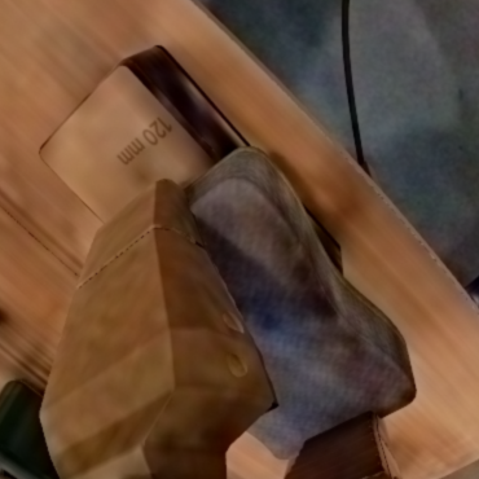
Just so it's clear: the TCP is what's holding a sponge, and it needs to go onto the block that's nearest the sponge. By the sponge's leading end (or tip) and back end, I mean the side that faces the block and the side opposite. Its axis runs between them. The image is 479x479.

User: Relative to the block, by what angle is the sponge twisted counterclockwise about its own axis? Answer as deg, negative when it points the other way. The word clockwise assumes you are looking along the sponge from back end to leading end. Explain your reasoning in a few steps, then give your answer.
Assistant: Across its leading end, its midline runs from (196, 341) to (345, 255)
Matched to the block, that would run from (199, 344) to (342, 251)
So it's rolled about 3° clockwise
So: -3

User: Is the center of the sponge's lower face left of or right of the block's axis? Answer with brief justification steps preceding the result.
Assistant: Leading end at (266, 301), block at (191, 227)
Gap along the axis ≈ 1.7 mm
Pushed straight on, it lands at (266, 299)
Its miss has a component of 91.3 px right
Scale that way ≈ 2.54 px/mm
Offset = 91.3 / 2.54 = 35.9 mm
So: right

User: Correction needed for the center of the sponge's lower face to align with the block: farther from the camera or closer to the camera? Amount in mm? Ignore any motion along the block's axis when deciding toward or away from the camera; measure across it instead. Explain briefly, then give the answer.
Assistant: Leading end at (266, 301), block at (191, 227)
Gap along the axis ≈ 1.7 mm
Pushed straight on, it lands at (266, 299)
Its miss has a component of 50.4 px farther from the camera
Scale that way ≈ 2.14 px/mm
Offset = 50.4 / 2.14 = 23.6 mm
So: 23.6 mm closer

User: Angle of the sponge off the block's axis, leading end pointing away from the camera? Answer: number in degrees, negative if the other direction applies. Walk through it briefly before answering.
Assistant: If it were straight, the sponge would be seen about 36° from end-on
It's seen about 35° from end-on
Its back end leans 36 - 35 = 1° closer to the camera, so its leading end points farther from the camera
So: 1

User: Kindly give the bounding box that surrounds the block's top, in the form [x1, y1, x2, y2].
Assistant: [33, 53, 348, 361]

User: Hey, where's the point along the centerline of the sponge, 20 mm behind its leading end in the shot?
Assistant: (262, 332)

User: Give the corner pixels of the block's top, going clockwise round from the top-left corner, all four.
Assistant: (126, 53), (348, 299), (244, 361), (33, 153)

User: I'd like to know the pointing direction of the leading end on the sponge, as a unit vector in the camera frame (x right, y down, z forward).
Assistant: [0.09, -0.45, 0.89]

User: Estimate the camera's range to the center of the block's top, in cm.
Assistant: 19.1 cm

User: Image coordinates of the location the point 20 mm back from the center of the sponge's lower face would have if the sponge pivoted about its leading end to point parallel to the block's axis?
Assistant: (262, 332)

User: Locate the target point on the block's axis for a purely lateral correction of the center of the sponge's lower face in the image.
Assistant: (190, 229)

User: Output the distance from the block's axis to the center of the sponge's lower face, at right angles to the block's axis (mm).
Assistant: 43.0
